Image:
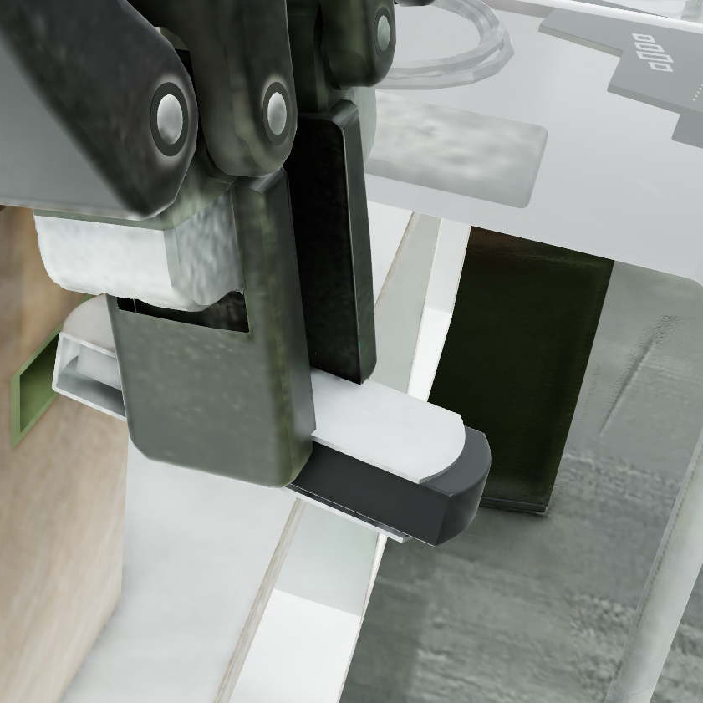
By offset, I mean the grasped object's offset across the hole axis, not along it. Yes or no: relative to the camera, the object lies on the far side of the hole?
No

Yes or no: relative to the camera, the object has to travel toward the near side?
No

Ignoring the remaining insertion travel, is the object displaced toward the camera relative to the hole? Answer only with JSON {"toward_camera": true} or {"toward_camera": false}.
{"toward_camera": true}

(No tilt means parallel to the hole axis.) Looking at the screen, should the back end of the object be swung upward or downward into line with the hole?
upward

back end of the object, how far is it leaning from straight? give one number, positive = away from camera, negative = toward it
-4°

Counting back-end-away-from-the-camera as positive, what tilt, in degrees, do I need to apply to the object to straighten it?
4 degrees

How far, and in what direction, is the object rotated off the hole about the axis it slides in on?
10 degrees clockwise

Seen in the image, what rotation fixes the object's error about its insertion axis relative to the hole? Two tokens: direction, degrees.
anticlockwise 10

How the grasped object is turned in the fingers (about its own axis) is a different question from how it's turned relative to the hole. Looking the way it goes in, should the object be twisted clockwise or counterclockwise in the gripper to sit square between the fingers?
It should be twisted counterclockwise in the gripper.

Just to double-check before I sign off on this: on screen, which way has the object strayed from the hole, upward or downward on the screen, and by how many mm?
Upward, 5.5 mm
